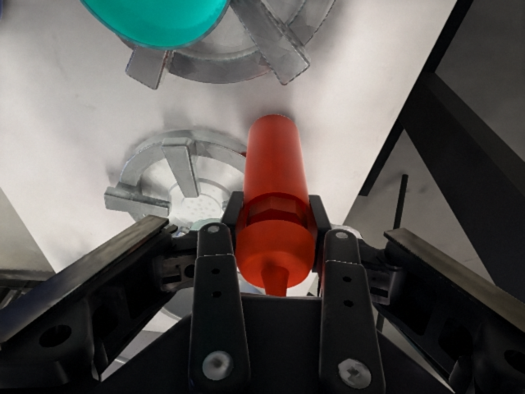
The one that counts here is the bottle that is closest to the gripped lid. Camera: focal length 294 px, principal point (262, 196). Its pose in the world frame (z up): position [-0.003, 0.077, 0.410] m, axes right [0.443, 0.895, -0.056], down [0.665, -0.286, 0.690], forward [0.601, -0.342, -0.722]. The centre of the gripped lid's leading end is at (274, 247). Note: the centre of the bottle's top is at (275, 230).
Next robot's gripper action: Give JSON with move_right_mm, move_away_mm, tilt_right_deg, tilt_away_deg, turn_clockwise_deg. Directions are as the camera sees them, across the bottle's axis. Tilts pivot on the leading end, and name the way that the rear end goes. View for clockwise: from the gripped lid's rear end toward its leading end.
{"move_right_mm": 0.2, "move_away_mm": 1.5, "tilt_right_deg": -1, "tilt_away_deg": 1, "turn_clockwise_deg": 0}
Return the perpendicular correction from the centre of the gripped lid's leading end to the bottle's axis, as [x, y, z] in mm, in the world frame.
[1.5, -0.5, 0.0]
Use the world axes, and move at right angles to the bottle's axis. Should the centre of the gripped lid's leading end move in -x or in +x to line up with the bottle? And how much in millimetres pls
1.5 mm +x
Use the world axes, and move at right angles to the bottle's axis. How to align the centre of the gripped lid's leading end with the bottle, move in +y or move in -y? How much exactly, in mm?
0.5 mm -y
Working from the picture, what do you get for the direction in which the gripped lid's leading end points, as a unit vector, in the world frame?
[0.01, -0.03, -1.00]
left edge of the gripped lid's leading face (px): (234, 246)
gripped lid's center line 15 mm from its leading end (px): (274, 277)
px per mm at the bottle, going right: 2.1
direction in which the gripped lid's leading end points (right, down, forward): [0.04, -0.68, 0.74]
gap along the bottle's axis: 10.6 mm
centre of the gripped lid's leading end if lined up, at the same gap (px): (274, 249)
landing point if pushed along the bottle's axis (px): (275, 228)
